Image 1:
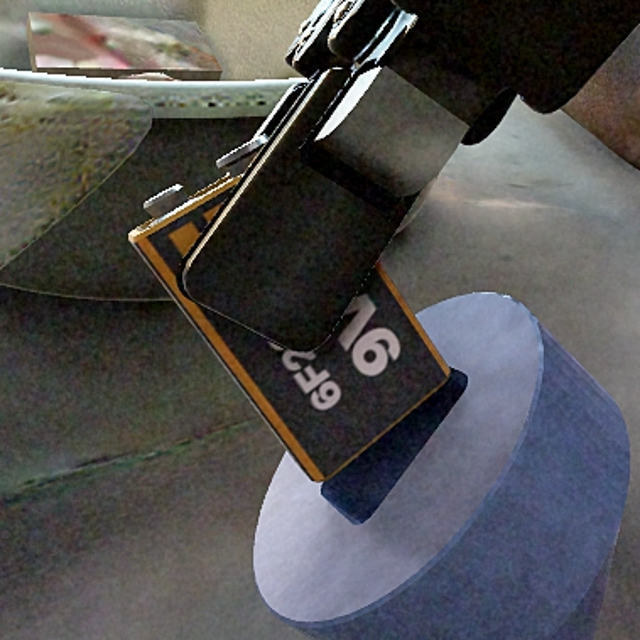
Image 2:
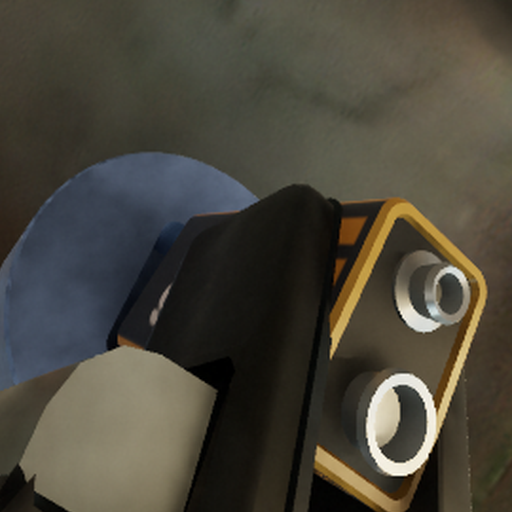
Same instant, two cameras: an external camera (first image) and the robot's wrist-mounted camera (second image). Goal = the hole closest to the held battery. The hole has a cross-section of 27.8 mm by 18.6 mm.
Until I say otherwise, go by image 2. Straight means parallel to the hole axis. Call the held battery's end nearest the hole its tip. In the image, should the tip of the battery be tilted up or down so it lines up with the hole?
down

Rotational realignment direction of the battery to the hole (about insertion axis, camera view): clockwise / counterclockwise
counterclockwise

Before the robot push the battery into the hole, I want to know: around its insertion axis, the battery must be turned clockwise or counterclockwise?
Counterclockwise

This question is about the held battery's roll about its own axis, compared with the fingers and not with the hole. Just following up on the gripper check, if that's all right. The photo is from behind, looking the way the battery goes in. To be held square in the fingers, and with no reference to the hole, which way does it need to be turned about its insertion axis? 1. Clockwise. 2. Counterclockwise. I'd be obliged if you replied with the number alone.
1

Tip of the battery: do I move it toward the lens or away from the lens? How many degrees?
Toward the lens, 6°

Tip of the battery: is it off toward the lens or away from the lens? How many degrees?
Away from the lens, 6°

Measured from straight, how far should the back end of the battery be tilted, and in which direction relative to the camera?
6°, away from the camera
